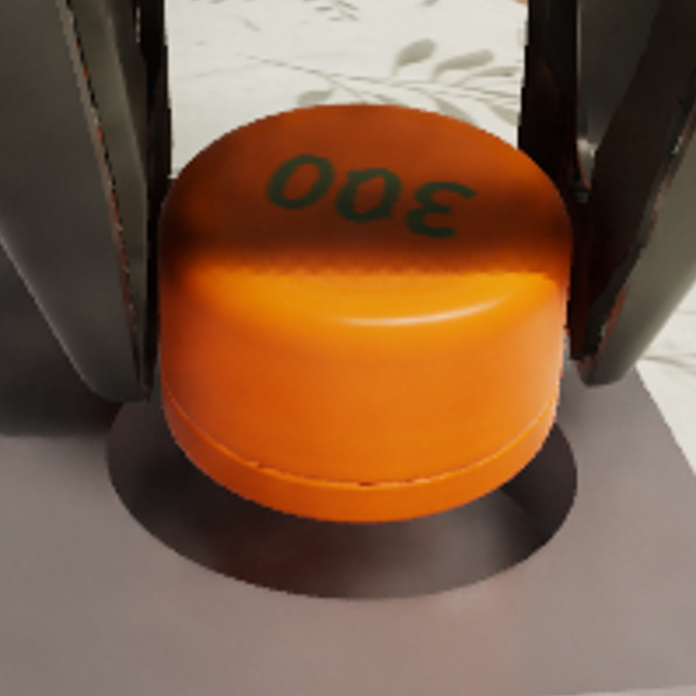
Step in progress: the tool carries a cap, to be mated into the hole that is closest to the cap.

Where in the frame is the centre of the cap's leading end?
[363, 384]
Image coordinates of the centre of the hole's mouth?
[348, 450]
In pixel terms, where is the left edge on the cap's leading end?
[164, 373]
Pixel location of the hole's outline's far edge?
[361, 334]
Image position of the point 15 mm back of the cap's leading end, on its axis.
[369, 228]
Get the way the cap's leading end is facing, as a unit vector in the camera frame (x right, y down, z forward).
[-0.12, 0.80, 0.59]
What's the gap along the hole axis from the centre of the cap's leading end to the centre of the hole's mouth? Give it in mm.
5.0 mm
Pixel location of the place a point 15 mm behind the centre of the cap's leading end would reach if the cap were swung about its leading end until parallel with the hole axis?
[382, 212]
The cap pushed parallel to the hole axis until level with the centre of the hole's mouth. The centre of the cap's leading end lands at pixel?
[357, 438]
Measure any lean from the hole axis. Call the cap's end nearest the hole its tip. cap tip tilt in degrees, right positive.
3.1
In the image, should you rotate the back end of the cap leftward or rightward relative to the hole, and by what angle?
Rightward, 3.1°
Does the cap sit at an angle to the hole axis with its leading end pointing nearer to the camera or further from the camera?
further
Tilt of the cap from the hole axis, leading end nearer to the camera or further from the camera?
further
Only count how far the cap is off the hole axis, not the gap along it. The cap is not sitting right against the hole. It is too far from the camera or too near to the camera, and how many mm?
Too far from the camera, by 1.9 mm.
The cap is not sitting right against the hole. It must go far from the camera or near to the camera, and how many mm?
Near to the camera, by 1.9 mm.
